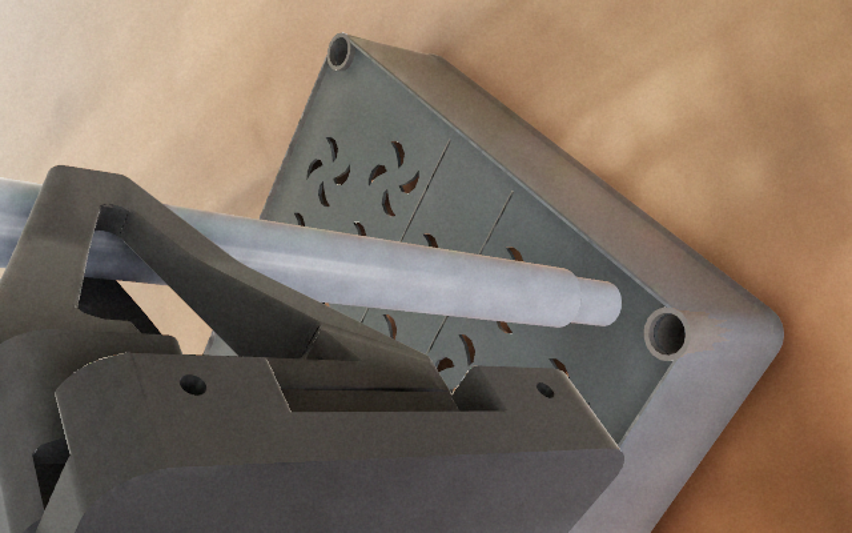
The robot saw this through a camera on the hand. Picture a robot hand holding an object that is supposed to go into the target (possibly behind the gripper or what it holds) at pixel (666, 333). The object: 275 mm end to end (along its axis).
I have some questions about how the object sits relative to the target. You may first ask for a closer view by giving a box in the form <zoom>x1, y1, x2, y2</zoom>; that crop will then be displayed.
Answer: <zoom>460, 160, 790, 490</zoom>
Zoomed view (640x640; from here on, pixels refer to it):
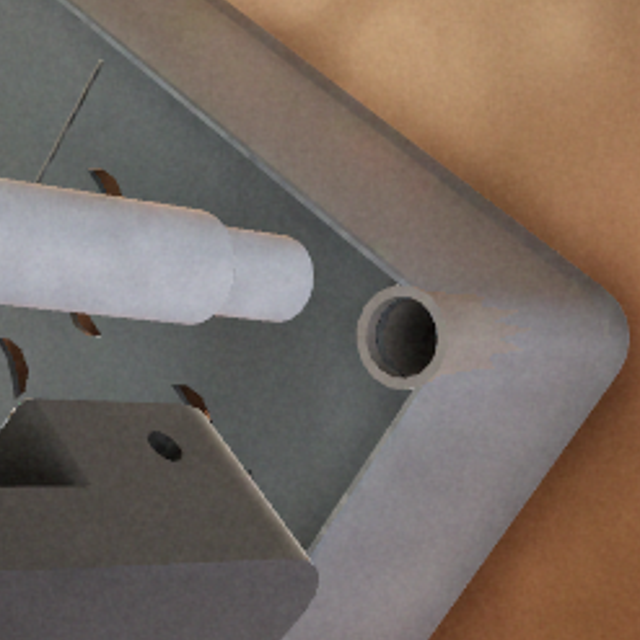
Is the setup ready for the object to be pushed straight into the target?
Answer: Not yet. Swing the object's tail end 4.2° down in the image and 5.9° toward the camera, pivoting on its leading end. Move the object 8.7 mm down in the image and 3.1 mm away from the camera. Then push it straight in.
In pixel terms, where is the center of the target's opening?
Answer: (401, 337)
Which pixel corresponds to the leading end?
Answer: (279, 278)
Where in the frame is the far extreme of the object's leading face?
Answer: (246, 279)
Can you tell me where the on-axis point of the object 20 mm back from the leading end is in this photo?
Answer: (181, 265)
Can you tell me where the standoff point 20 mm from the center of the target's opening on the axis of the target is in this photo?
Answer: (329, 337)
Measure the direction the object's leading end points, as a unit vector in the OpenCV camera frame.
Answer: [0.79, 0.11, 0.61]
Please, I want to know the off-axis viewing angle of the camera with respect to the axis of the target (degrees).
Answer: 31.9
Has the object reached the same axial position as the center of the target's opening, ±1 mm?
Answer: No
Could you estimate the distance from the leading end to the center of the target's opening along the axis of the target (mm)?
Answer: 37.0
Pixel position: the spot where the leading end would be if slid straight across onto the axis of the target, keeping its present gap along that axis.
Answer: (261, 338)
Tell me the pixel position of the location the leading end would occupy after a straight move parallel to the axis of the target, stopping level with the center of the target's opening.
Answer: (418, 282)
